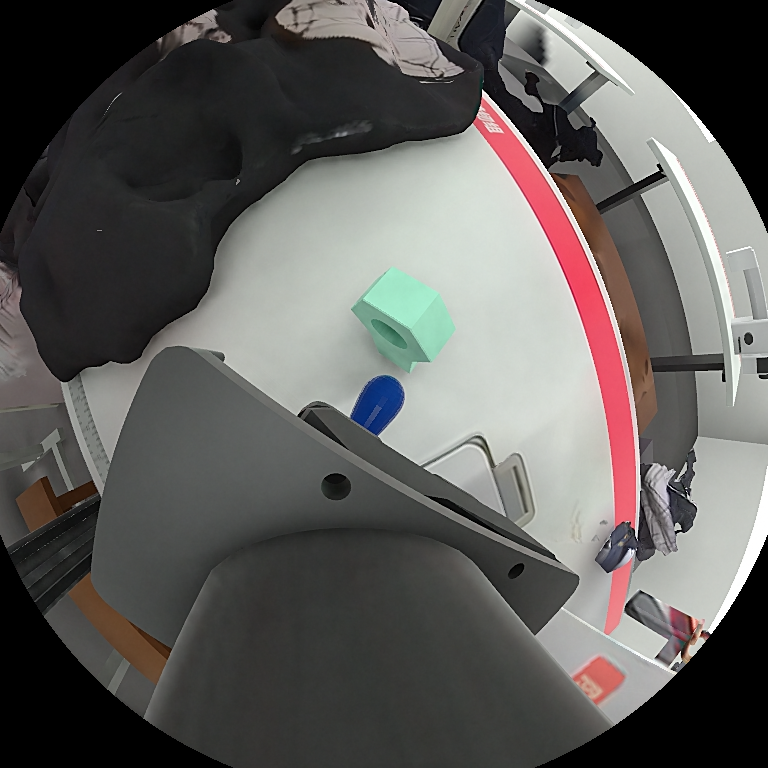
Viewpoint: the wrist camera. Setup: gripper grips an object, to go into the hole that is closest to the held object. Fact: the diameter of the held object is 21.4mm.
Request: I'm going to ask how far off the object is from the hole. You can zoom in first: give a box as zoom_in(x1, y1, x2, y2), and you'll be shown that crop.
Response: zoom_in(350, 290, 510, 450)
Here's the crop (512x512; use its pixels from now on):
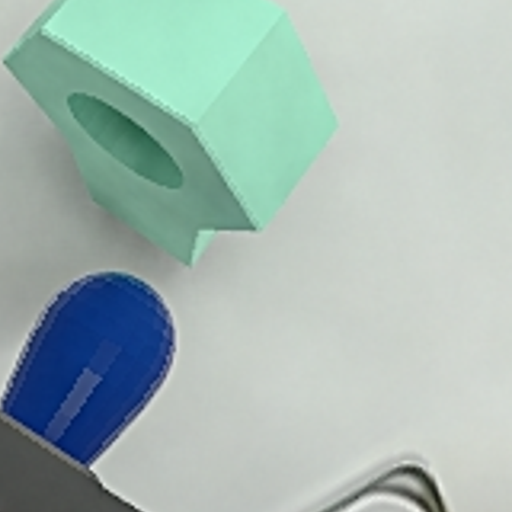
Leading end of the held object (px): (143, 282)
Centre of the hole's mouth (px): (124, 141)
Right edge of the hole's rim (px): (182, 186)
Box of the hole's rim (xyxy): [66, 92, 183, 188]
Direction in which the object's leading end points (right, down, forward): [0.54, -0.83, 0.14]
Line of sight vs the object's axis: 80°
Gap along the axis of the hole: 15.5 mm
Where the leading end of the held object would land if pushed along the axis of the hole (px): (202, 205)
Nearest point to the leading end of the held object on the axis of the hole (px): (63, 219)

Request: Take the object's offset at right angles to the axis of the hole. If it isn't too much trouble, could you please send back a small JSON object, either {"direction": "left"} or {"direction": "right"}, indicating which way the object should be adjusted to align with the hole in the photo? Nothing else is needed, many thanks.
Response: {"direction": "left"}

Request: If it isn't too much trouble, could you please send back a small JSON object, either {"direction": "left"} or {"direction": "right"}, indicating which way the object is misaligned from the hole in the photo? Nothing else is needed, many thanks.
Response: {"direction": "right"}
